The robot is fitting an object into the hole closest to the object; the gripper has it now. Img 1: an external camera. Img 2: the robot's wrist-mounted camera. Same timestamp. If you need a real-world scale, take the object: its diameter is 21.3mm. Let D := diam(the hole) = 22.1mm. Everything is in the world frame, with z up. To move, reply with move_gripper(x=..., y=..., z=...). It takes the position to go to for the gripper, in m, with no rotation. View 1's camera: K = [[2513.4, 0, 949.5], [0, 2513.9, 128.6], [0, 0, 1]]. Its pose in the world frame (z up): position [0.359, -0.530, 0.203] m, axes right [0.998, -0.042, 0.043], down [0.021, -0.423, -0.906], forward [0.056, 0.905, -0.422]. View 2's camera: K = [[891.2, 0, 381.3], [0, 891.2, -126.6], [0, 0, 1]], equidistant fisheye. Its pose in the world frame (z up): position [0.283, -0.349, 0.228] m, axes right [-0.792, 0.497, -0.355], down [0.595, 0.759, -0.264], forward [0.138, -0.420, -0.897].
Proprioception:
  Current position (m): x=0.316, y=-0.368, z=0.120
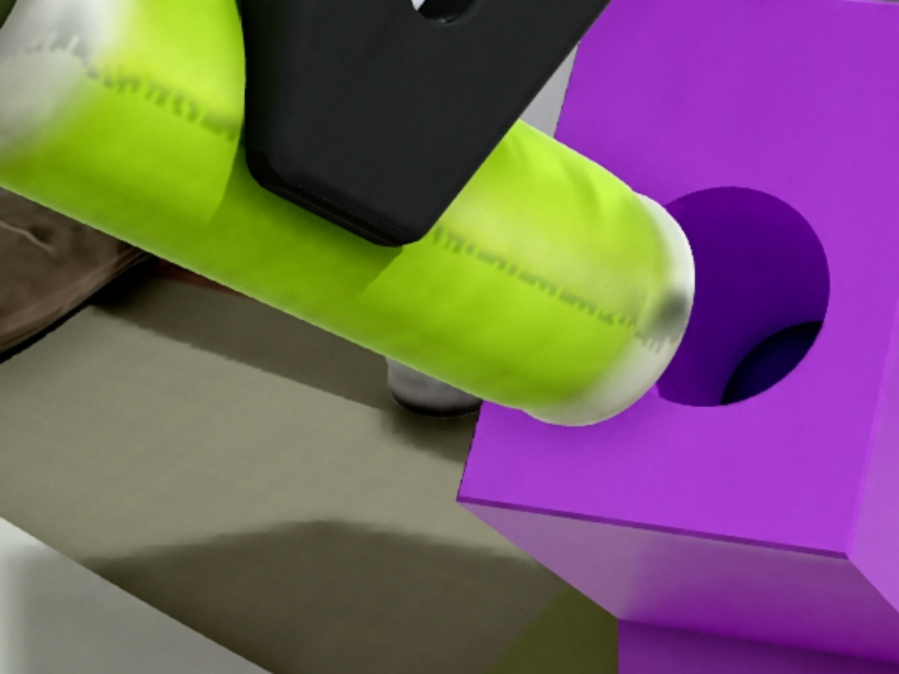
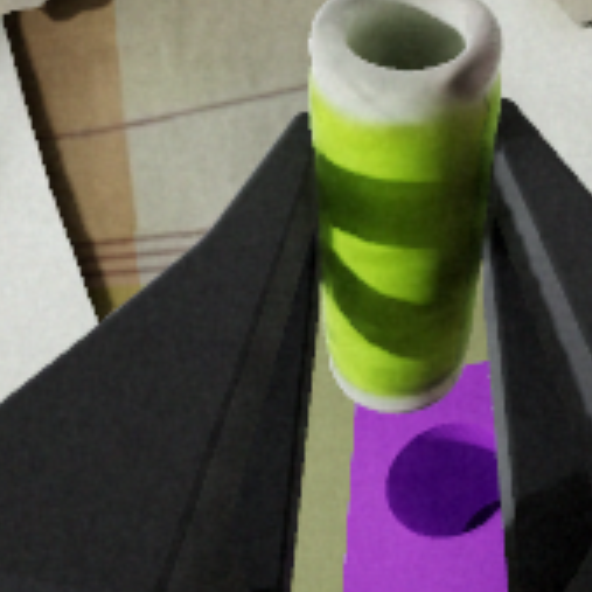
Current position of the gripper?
x=0.316, y=-0.368, z=0.120
